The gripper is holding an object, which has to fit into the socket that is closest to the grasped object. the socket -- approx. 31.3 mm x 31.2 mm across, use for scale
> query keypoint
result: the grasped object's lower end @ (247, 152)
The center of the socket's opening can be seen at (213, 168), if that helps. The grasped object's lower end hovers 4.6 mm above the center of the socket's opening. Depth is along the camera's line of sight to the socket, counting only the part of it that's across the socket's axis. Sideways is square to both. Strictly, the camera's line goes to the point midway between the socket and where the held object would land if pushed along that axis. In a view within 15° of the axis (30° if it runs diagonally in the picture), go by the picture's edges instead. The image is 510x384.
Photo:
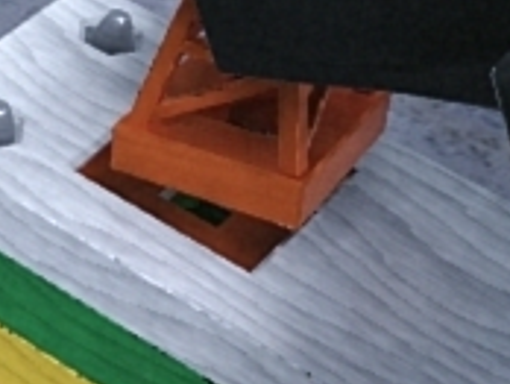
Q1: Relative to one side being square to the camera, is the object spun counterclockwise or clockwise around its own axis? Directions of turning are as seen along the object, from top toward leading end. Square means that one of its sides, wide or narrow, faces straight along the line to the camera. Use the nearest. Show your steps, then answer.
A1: Across its leading end, its midline runs from (158, 124) to (342, 182)
Square to the camera, that would run from (146, 144) to (352, 160)
So it's rolled about 23° clockwise
So: clockwise

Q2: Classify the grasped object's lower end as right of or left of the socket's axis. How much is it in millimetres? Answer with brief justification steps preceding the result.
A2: Leading end at (247, 152), socket at (213, 168)
Gap along the axis ≈ 4.6 mm
Pushed straight in, it lands at (239, 176)
Its miss has a component of 26.7 px right
Scale that way ≈ 6.7 px/mm
Offset = 26.7 / 6.7 = 4.0 mm
So: 4.0 mm right

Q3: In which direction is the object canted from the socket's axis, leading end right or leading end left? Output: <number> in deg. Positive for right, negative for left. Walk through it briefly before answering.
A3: Leading end at (247, 152)
10 mm back along its center line: (254, 93)
If it were straight, that would be at (268, 97)
The difference has a component of 14.0 px left
At about 7.03 px/mm, that's 14.0 / 7.03 = 2.0 mm
Its top leans asin(2.0 / 10) = 12° that way, so its leading end points right
So: +12

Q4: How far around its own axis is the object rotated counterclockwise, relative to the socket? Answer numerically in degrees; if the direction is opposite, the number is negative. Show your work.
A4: Across its leading end, its midline runs from (158, 124) to (342, 182)
Matched to the socket, that would run from (160, 122) to (341, 184)
So it's rolled about 2° counterclockwise
So: +2
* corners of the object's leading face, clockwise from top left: (108, 171), (205, 80), (385, 133), (296, 234)
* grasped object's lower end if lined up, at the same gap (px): (222, 144)
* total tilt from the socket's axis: 12°
